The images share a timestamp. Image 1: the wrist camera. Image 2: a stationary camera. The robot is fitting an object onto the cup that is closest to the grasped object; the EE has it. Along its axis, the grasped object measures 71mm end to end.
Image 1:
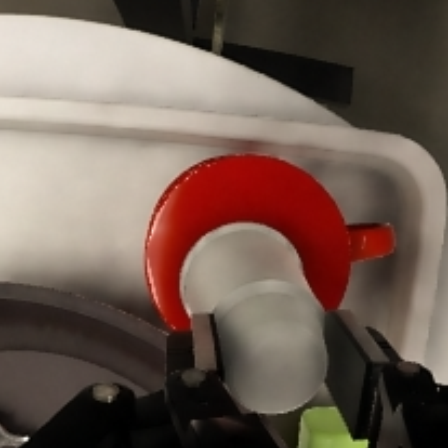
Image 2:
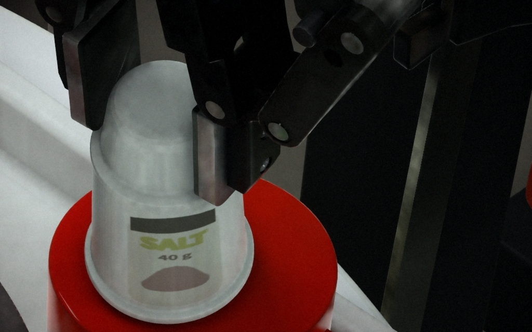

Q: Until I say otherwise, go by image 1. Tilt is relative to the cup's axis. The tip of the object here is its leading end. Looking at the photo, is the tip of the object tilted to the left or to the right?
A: To the left.
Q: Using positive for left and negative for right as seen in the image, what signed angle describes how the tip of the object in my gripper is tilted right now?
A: 5°
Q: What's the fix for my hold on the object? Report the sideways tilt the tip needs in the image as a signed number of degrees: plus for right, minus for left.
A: 5°
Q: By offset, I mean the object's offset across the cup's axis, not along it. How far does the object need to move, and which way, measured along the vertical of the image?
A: 7.6 mm toward the top
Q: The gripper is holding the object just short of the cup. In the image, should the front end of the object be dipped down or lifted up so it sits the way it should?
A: down
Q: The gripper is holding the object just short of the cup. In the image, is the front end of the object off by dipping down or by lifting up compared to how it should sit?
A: up
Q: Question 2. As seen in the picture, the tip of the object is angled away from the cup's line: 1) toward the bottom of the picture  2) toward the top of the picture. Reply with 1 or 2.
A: 2
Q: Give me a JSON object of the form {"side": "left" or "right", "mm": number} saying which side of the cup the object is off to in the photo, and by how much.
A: {"side": "left", "mm": 3.1}
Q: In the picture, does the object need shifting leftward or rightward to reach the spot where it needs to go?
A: It needs shifting rightward.
